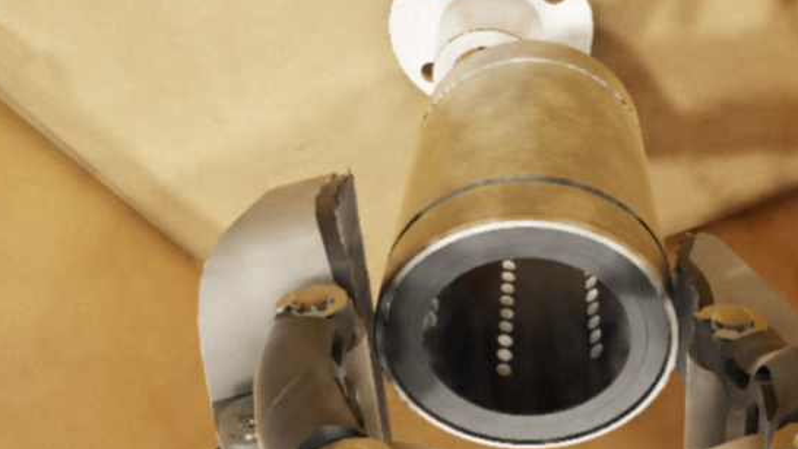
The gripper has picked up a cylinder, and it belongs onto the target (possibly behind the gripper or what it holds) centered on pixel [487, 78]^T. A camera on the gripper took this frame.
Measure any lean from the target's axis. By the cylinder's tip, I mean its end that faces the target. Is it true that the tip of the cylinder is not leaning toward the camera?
Yes

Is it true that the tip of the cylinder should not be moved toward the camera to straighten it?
No

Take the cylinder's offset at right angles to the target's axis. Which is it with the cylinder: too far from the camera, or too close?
Too far from the camera, 2 mm.

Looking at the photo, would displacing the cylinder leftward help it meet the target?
Yes
